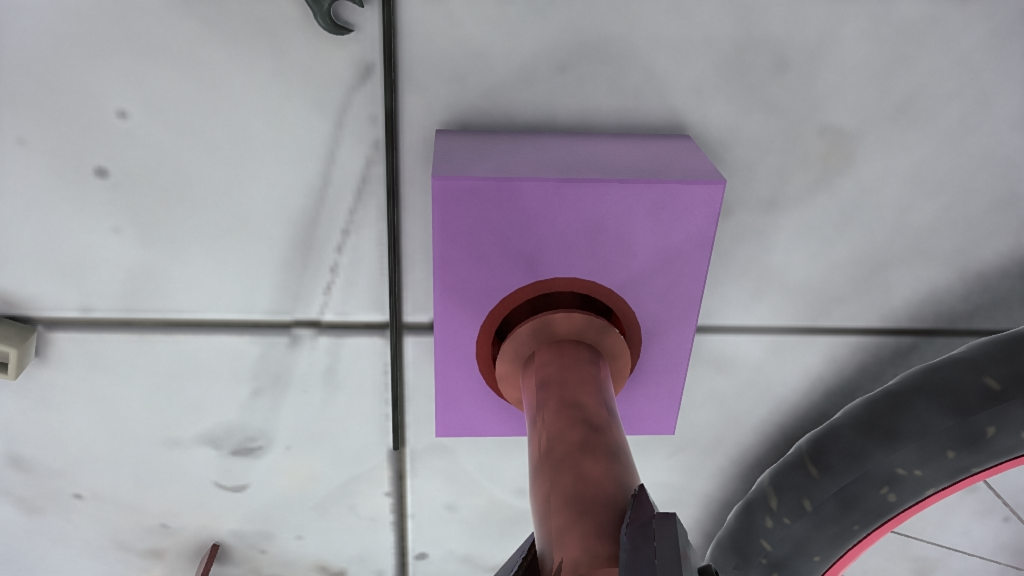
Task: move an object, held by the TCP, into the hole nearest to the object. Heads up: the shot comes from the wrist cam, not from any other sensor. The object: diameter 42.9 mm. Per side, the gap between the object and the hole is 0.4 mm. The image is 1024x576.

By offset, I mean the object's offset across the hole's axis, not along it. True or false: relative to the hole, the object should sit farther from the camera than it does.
False
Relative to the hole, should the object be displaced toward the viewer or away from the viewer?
Toward the viewer
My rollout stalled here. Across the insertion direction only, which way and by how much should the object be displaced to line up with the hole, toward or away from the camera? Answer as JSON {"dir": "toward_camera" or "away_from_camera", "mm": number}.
{"dir": "toward_camera", "mm": 3.3}
